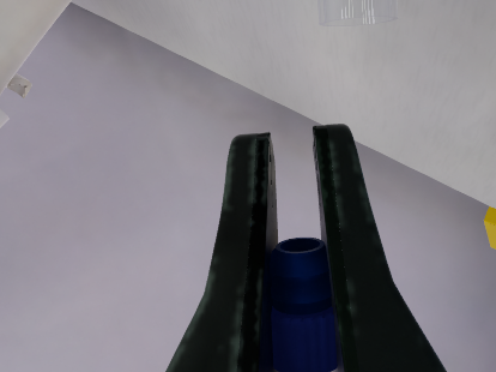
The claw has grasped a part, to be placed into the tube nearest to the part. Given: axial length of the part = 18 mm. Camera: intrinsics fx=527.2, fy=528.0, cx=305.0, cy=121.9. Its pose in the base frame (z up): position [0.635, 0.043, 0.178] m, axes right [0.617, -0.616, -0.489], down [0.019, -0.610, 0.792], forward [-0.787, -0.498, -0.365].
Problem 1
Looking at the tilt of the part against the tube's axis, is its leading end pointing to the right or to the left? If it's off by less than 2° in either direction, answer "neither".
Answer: neither
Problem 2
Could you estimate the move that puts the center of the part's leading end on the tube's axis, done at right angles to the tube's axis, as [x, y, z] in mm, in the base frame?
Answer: [5.8, -7.0, -6.6]
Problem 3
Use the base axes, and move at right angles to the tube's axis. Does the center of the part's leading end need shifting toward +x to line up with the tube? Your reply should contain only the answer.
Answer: Yes
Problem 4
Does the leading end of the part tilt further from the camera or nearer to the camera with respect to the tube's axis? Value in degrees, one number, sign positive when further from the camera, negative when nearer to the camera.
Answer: -1
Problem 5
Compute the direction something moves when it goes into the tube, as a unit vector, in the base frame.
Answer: [0.00, 0.69, -0.73]
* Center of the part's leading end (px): [300, 244]
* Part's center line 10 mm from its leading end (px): [304, 307]
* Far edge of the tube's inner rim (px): [356, 24]
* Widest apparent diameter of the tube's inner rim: 68 px
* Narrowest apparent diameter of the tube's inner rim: 7 px
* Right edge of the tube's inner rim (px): [392, 18]
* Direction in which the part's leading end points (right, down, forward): [-0.07, -0.99, -0.09]
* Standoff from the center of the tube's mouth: 33.5 mm
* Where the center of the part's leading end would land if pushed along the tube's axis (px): [284, 25]
